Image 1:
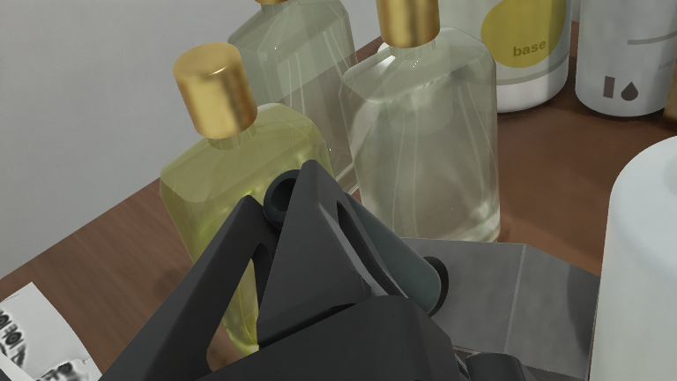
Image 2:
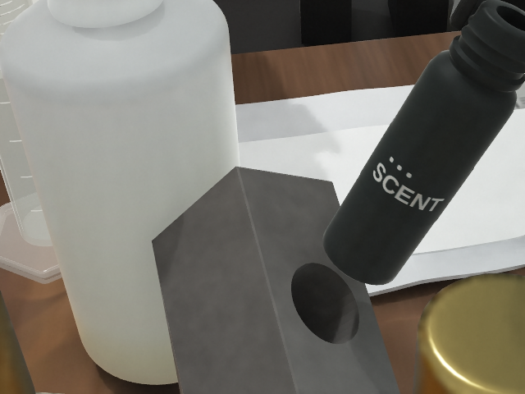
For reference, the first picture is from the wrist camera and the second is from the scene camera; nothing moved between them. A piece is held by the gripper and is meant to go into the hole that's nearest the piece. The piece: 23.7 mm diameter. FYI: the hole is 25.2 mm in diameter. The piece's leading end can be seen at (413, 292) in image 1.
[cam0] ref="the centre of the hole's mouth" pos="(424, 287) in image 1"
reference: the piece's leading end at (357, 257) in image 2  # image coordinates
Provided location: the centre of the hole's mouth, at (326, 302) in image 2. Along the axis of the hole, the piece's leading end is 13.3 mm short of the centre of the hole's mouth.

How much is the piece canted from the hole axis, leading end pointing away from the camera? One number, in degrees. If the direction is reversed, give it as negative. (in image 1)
15
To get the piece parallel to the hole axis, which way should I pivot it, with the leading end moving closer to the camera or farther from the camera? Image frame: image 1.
Closer
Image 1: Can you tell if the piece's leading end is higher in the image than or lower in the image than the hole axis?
Lower
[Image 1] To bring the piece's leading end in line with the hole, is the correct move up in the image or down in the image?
Up
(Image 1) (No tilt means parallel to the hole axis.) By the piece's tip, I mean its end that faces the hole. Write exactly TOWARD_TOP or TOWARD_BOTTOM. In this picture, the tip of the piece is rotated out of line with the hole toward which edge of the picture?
TOWARD_BOTTOM
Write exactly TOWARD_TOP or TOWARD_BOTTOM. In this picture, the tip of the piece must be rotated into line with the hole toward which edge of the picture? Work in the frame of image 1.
TOWARD_TOP
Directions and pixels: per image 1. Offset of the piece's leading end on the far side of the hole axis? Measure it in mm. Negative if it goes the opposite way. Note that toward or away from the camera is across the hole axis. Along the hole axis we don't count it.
-9
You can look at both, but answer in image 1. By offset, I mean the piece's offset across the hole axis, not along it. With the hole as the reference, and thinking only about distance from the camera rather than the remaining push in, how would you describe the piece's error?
Closer to the camera than the target
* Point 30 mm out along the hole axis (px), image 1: (367, 269)
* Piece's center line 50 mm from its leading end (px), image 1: (343, 238)
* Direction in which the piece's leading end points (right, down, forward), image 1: [0.52, 0.45, 0.73]
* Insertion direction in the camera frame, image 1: [0.76, 0.31, 0.57]
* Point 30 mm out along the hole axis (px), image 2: (398, 256)
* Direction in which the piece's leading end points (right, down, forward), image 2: [-0.38, 0.71, 0.59]
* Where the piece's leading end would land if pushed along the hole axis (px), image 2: (327, 277)
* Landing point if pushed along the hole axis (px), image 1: (437, 299)
